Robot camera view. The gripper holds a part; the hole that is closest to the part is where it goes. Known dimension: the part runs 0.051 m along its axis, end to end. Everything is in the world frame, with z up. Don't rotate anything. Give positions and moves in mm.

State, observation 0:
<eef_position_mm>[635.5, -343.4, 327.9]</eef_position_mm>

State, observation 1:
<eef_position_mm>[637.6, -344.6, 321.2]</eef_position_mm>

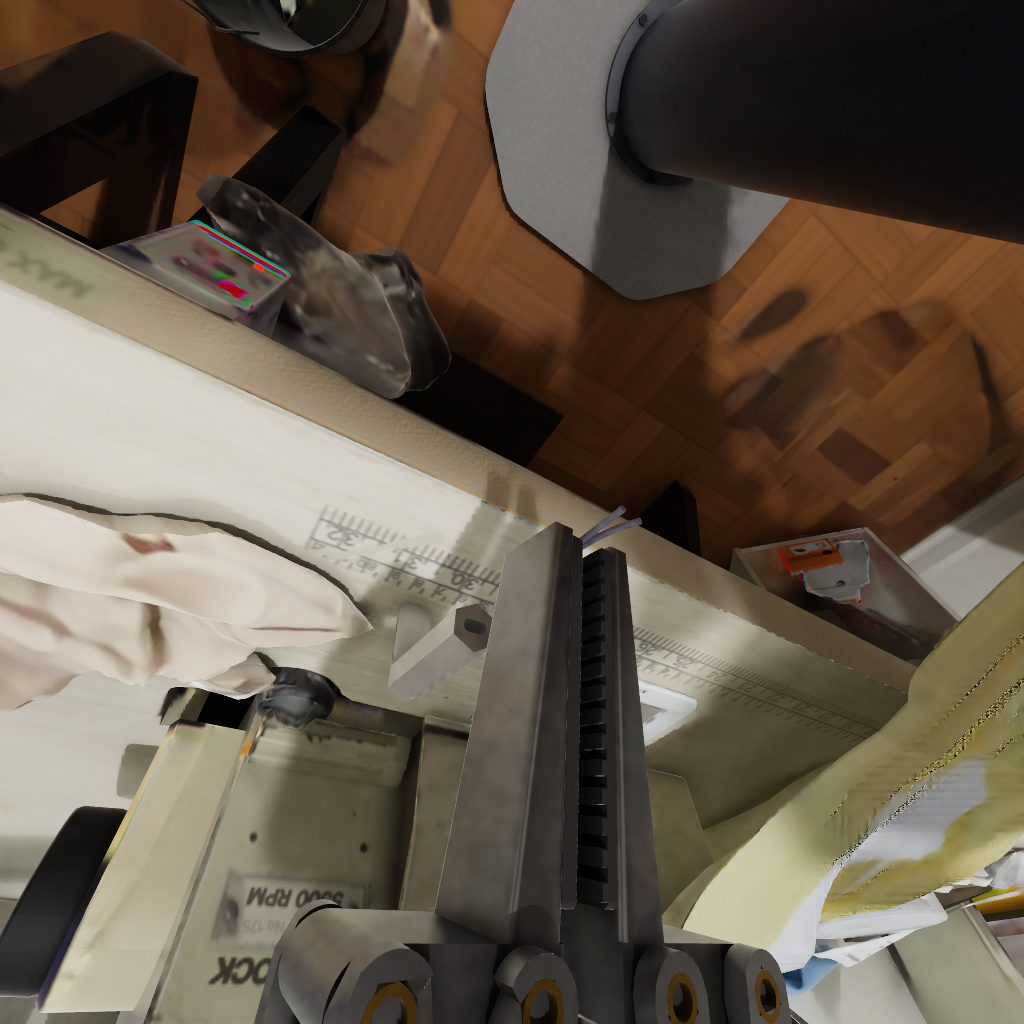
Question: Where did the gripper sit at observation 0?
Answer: [635.5, -343.4, 327.9]
